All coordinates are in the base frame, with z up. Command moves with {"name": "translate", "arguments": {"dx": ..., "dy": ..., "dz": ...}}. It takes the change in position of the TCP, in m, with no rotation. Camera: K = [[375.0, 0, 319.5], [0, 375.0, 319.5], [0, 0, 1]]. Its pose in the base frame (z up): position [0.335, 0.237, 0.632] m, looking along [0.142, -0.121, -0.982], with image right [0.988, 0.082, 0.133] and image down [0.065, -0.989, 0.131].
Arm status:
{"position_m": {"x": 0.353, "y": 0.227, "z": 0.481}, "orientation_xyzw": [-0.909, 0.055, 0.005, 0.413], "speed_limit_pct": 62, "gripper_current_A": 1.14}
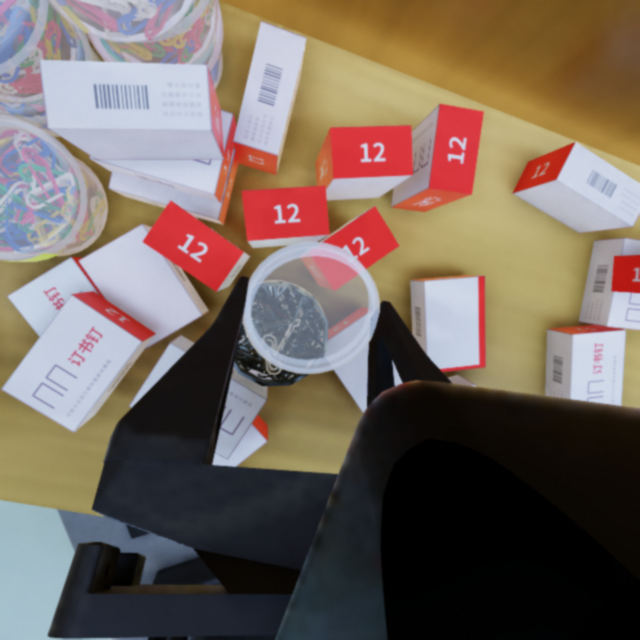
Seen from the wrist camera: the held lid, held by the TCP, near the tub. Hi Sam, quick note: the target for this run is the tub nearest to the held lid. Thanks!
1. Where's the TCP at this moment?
{"x": 0.353, "y": 0.227, "z": 0.481}
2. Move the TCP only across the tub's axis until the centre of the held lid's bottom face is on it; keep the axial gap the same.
{"name": "translate", "arguments": {"dx": -0.013, "dy": -0.015, "dz": 0.000}}
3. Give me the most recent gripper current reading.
1.14 A
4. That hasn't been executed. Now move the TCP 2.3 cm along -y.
{"name": "translate", "arguments": {"dx": 0.000, "dy": -0.023, "dz": 0.000}}
